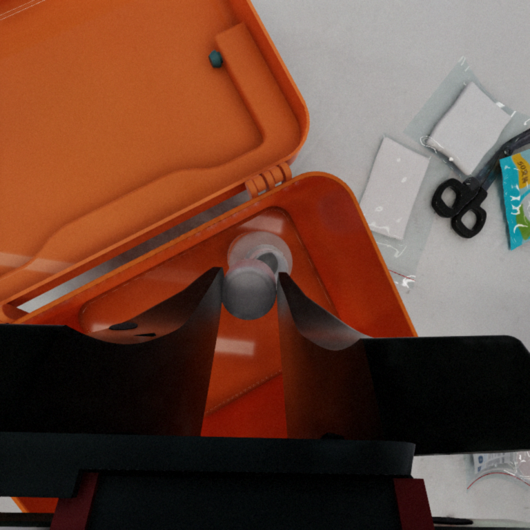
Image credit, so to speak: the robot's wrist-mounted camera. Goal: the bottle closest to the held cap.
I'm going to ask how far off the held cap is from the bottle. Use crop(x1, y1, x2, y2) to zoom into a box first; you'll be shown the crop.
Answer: crop(210, 220, 330, 340)
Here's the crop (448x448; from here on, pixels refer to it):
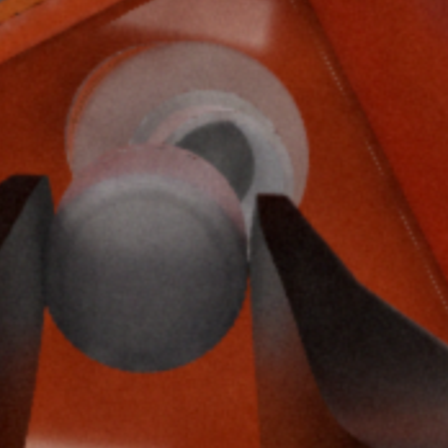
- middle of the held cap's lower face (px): (150, 237)
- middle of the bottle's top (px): (223, 183)
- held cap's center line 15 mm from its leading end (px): (145, 265)
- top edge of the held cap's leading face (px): (149, 142)
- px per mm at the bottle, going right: 6.3
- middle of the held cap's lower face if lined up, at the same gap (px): (234, 191)
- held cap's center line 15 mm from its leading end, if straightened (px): (161, 255)
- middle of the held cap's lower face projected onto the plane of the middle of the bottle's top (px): (143, 226)
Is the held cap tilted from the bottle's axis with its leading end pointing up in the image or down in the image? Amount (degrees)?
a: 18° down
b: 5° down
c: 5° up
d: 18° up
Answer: c
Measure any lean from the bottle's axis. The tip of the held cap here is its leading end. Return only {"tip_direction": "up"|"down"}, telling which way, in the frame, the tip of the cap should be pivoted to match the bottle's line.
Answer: {"tip_direction": "down"}
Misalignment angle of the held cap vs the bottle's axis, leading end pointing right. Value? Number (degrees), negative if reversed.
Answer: 8
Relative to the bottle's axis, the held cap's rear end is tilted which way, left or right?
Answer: left
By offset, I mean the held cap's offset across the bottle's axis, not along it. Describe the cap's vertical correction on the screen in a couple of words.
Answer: Move it up
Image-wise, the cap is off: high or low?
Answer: Low
